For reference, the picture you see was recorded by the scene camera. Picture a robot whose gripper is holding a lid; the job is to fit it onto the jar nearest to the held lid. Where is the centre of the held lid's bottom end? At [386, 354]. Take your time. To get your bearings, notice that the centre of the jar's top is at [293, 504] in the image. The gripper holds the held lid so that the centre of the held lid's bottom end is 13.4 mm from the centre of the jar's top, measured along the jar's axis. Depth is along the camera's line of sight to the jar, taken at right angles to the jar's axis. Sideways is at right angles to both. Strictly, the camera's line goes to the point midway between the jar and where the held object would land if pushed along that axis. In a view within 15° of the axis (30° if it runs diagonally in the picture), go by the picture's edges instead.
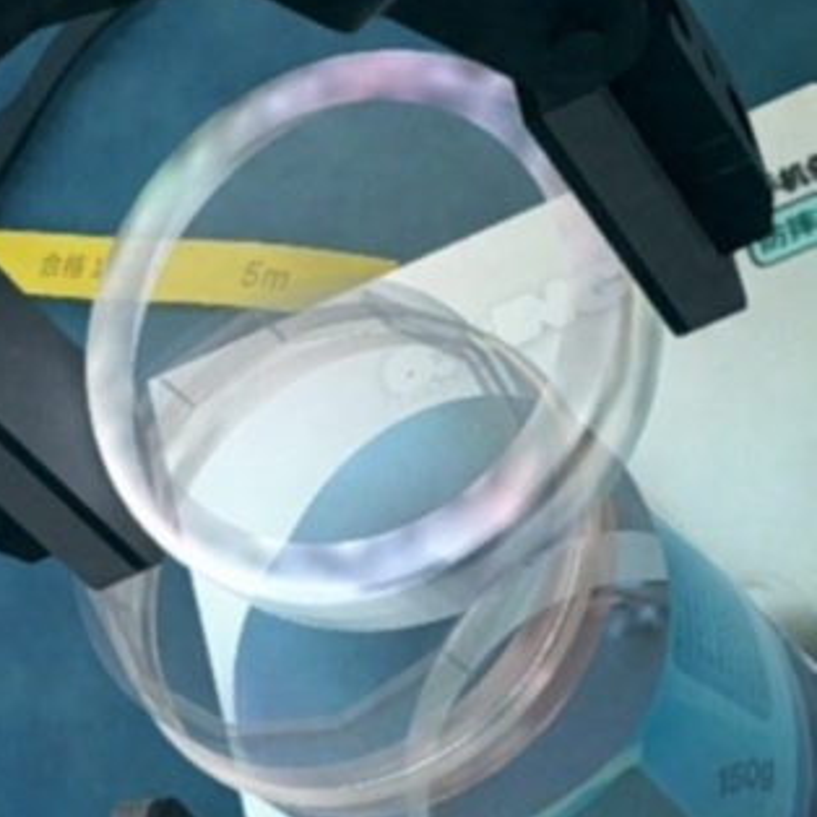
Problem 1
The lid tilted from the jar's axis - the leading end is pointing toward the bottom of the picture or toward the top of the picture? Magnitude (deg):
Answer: Up, 2 degrees
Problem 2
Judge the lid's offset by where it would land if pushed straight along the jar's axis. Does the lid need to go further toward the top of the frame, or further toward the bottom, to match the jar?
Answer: Further toward the bottom
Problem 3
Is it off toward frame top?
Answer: Yes
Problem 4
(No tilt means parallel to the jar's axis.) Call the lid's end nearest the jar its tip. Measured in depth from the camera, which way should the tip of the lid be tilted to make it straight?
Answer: Toward the camera
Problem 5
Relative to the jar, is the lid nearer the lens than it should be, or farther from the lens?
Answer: Nearer
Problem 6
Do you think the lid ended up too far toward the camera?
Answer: Yes
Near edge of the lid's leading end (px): [586, 523]
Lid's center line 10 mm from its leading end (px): [346, 322]
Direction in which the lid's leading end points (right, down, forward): [0.48, 0.26, 0.84]
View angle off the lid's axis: 29 degrees
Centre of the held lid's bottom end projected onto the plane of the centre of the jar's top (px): [440, 406]
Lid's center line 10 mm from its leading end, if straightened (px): [343, 314]
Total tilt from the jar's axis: 6 degrees
